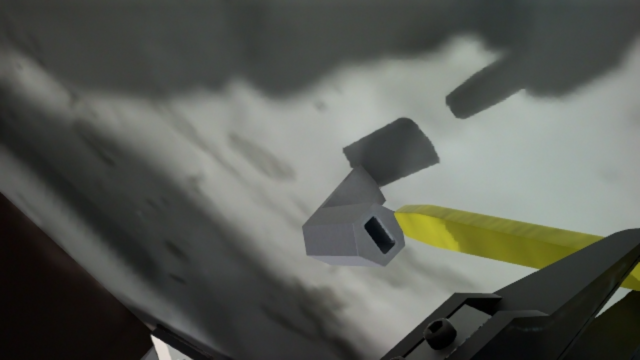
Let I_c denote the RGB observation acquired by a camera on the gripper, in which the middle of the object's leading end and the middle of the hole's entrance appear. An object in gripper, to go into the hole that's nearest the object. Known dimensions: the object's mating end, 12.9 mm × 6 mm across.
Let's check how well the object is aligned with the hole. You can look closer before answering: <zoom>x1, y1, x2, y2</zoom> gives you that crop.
<zoom>310, 90, 540, 320</zoom>
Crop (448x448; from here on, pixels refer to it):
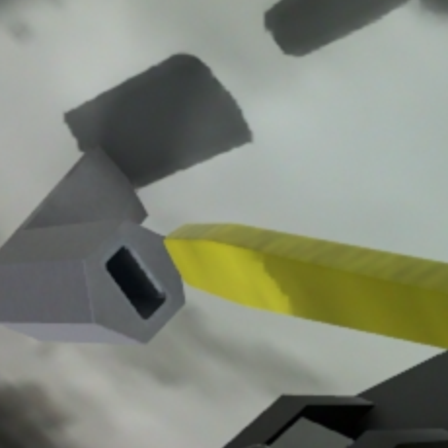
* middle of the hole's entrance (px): [136, 281]
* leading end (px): [185, 253]
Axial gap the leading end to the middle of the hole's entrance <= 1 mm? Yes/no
no
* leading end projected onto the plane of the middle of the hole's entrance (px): [121, 258]
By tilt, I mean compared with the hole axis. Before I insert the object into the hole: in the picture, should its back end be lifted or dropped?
Lifted
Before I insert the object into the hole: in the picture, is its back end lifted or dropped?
Dropped
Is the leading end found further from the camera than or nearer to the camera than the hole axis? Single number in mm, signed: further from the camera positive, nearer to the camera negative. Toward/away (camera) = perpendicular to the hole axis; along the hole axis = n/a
-3
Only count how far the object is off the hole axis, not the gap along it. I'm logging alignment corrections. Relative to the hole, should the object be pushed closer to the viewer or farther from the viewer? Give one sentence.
It should be pushed farther from the viewer.
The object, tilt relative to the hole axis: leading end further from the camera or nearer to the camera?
further
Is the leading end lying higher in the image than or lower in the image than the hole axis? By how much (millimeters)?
5 mm higher
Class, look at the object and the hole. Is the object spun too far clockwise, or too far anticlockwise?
clockwise
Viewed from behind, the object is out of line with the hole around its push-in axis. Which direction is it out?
Clockwise
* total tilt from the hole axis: 12°
